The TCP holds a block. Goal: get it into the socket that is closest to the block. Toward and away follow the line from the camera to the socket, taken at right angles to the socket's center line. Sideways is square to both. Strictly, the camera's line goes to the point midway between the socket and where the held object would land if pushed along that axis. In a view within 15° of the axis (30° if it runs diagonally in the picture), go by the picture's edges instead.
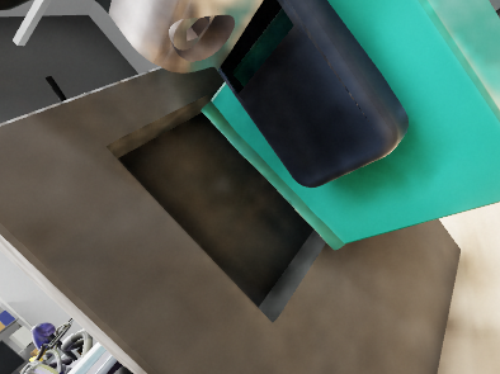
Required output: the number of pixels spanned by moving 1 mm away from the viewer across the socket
3.2
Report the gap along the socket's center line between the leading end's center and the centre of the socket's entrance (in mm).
2 mm
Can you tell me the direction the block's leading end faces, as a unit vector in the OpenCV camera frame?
[-0.61, 0.33, 0.72]
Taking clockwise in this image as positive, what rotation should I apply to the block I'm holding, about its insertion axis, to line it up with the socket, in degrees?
+5.6°
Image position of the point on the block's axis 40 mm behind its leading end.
(447, 40)
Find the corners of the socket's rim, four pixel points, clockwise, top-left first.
(105, 145), (260, 68), (357, 194), (272, 327)
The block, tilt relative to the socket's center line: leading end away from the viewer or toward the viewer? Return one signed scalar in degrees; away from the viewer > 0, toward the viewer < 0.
0.6
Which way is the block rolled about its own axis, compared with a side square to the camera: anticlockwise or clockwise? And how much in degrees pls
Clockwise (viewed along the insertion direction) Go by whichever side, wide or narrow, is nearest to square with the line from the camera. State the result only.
Anticlockwise, 10.8°
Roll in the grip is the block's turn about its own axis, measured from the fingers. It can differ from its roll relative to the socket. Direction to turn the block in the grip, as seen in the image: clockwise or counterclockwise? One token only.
clockwise
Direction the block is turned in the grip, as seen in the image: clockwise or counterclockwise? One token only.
counterclockwise
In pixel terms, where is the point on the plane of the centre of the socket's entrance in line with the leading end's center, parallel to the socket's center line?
(305, 140)
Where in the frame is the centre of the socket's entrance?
(265, 176)
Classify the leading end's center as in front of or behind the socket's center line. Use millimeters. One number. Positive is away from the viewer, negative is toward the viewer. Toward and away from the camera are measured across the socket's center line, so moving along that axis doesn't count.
20
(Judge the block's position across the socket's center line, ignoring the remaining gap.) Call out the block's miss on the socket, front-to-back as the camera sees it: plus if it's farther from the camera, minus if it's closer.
+20 mm
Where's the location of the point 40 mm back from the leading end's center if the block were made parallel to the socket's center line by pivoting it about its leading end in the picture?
(447, 39)
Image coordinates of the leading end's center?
(309, 137)
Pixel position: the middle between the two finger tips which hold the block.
(404, 122)
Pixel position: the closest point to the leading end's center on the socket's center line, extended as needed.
(269, 173)
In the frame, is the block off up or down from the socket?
up
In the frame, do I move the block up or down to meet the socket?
down
